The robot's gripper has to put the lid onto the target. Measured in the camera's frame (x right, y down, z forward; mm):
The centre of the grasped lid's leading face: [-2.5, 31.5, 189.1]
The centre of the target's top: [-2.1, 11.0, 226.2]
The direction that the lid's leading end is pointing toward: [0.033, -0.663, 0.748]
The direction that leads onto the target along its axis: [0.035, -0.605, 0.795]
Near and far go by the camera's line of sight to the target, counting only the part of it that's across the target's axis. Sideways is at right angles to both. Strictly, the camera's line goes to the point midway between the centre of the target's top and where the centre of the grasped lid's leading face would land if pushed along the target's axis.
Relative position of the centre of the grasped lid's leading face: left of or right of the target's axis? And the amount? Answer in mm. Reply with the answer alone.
right, 0.7 mm
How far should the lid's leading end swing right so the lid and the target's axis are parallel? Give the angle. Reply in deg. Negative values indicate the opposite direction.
0
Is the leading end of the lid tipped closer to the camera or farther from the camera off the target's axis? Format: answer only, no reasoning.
closer
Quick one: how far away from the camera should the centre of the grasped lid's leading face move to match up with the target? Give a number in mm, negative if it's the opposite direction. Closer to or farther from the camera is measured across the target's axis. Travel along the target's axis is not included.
6.2
